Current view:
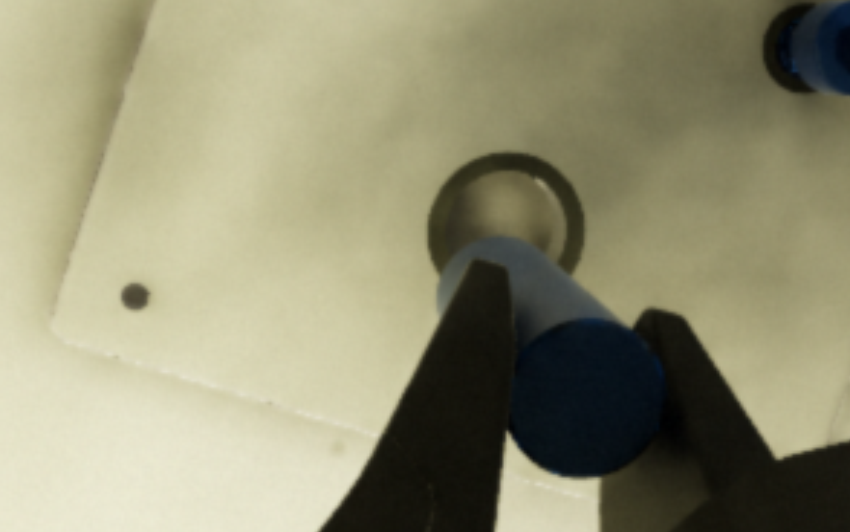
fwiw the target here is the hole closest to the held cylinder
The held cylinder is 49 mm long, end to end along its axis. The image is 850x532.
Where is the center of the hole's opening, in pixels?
(506, 232)
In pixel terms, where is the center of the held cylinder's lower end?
(497, 297)
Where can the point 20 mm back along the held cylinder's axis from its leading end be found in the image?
(528, 332)
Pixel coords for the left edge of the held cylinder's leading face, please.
(435, 298)
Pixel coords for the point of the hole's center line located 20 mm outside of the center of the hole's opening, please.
(538, 253)
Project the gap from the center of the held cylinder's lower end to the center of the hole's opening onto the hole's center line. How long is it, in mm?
Can't tell exactly when looking along the axis: probably 0 to 21 mm. A look from the side would settle it.
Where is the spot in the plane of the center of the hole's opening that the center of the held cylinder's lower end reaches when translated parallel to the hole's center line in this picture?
(475, 277)
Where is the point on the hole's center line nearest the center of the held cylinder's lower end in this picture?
(532, 248)
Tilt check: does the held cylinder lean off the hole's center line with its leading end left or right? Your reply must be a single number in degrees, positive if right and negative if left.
+1
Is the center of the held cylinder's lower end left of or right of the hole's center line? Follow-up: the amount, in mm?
4.4 mm left
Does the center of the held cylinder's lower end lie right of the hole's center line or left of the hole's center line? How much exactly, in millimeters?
4.4 mm left
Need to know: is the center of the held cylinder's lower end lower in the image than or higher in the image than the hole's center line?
Lower
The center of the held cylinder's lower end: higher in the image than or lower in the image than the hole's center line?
Lower
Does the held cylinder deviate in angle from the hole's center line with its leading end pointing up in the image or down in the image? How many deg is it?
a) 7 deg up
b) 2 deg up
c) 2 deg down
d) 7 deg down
b
